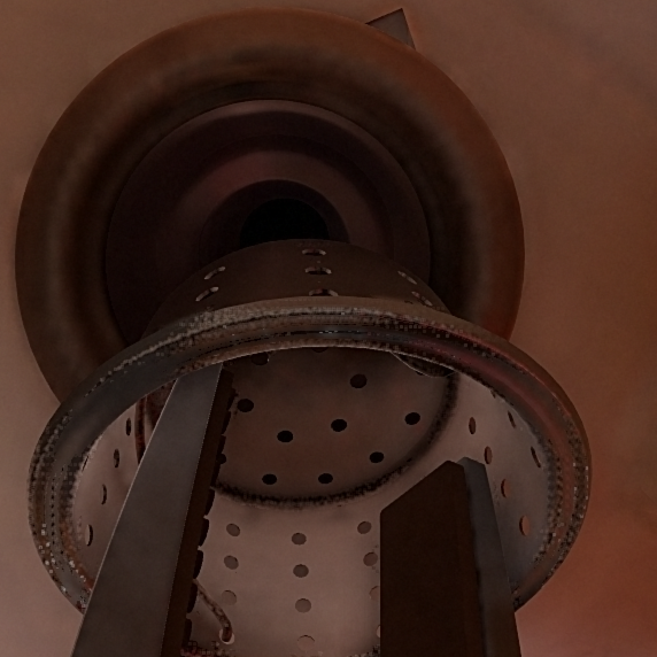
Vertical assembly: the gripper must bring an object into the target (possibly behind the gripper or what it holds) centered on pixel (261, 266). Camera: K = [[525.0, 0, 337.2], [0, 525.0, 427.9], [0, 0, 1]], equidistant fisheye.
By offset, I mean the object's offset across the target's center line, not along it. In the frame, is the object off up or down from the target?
down
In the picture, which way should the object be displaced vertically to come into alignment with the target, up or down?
Up
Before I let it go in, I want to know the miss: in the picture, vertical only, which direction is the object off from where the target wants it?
Down
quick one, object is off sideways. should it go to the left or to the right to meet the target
to the left
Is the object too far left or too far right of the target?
right
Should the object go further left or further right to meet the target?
left
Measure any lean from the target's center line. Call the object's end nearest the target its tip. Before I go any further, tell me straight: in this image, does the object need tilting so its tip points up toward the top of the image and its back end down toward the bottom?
No
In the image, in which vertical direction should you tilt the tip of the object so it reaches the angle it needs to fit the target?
Down
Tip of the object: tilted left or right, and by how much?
Left by 2°
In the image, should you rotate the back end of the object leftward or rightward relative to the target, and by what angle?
Leftward, 2°
